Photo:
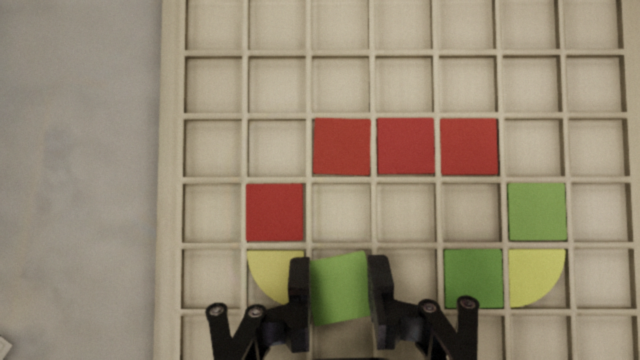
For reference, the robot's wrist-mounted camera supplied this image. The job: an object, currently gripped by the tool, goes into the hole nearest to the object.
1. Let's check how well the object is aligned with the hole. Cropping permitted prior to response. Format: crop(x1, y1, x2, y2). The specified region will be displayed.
crop(270, 220, 390, 340)
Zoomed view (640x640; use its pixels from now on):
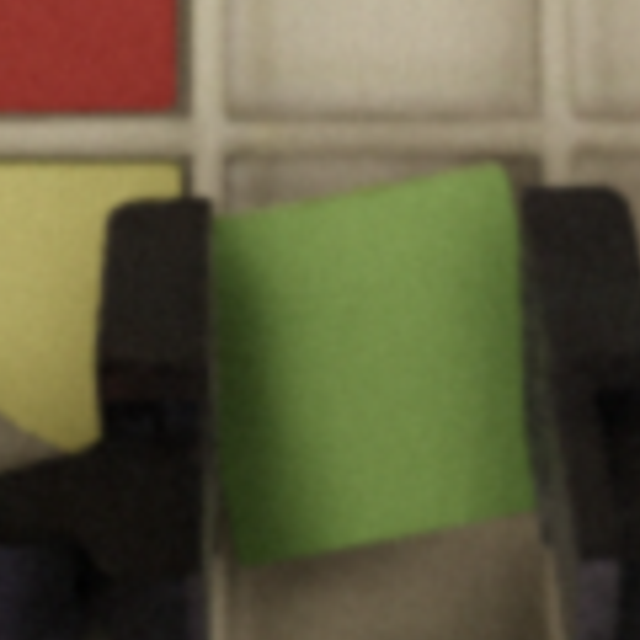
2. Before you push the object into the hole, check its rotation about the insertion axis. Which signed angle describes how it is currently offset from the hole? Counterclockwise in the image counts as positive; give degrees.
+11.2°
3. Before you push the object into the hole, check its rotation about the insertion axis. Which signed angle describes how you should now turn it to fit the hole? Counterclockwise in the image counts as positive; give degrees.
-11.2°
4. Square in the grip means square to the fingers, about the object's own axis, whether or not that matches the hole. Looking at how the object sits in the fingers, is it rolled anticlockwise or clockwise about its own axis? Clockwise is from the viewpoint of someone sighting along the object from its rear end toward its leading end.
anticlockwise
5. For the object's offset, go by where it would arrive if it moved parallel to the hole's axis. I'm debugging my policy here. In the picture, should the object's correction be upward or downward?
Upward
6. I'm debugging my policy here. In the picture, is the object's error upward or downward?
Downward
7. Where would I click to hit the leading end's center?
[371, 357]
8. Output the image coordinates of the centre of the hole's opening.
[384, 314]
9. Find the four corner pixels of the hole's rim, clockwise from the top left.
[224, 153], [543, 152], [546, 476], [224, 477]
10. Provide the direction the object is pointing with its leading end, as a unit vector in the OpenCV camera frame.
[0.01, 0.04, 1.00]
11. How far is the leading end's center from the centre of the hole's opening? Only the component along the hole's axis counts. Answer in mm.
Unclear when looking along the axis: roughly 0 to 21 mm. A side view would help.
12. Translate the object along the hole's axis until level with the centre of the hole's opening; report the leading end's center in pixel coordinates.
[363, 324]
